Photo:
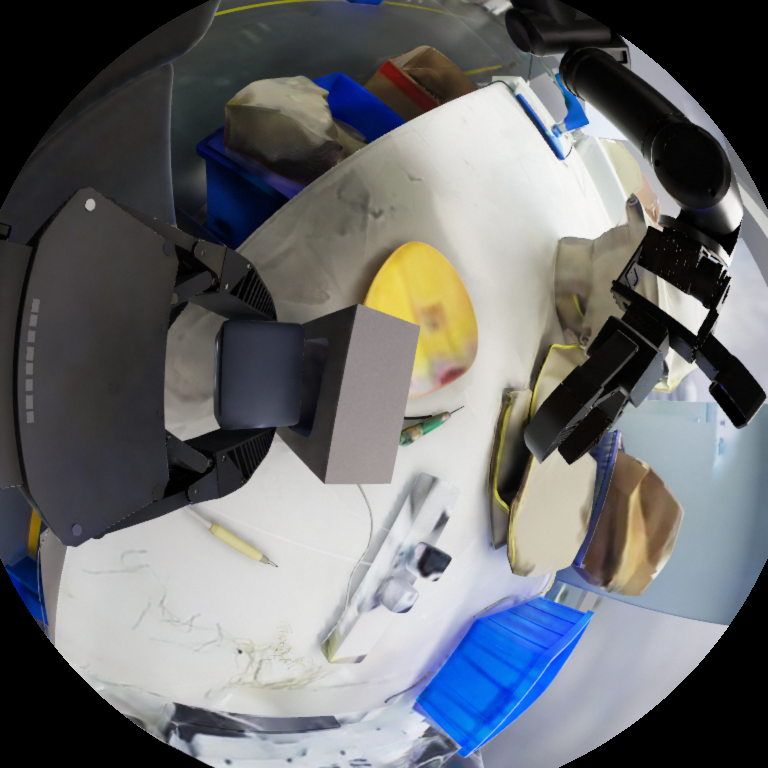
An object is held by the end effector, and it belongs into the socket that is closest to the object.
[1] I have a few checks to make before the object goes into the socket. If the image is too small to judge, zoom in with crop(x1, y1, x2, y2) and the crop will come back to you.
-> crop(160, 240, 370, 450)
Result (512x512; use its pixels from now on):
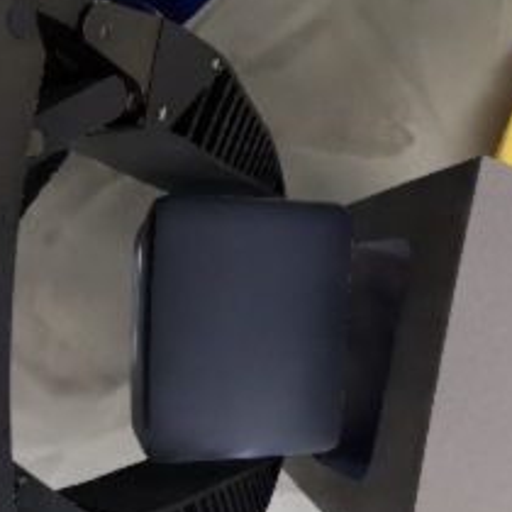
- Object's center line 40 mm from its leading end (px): (166,324)
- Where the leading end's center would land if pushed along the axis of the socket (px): (357,335)
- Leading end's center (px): (315,327)
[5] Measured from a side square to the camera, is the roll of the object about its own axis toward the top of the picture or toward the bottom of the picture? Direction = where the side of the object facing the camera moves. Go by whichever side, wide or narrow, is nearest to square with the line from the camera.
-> Down
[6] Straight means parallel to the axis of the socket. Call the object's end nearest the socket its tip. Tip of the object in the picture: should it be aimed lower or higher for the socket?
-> lower
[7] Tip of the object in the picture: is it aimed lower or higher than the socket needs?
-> higher
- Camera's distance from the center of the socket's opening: 19.4 cm
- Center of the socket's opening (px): (353,356)
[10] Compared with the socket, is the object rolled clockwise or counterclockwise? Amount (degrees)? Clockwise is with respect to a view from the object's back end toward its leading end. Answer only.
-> Clockwise, 1 degree
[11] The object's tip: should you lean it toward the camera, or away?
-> toward
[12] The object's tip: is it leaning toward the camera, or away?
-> away
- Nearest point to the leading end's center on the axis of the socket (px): (311,348)
